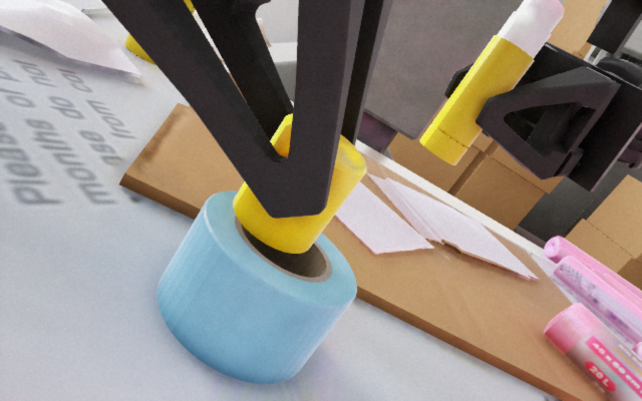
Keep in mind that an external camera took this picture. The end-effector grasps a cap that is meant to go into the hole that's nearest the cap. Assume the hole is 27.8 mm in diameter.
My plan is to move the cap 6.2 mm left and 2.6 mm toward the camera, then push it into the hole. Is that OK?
No. That move goes the wrong way. Swing the cap's top 5° away from the camera, pivoting on its leading end. Shift the cap 6.2 mm right and 2.6 mm toward the camera. Then guide it straight in.
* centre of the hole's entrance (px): [284, 243]
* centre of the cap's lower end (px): [273, 221]
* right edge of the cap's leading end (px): [310, 246]
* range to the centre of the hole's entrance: 14.0 cm
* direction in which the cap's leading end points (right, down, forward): [-0.54, 0.74, 0.39]
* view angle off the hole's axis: 65°
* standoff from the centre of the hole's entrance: 2.6 mm
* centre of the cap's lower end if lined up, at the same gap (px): [289, 236]
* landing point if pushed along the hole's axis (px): [269, 228]
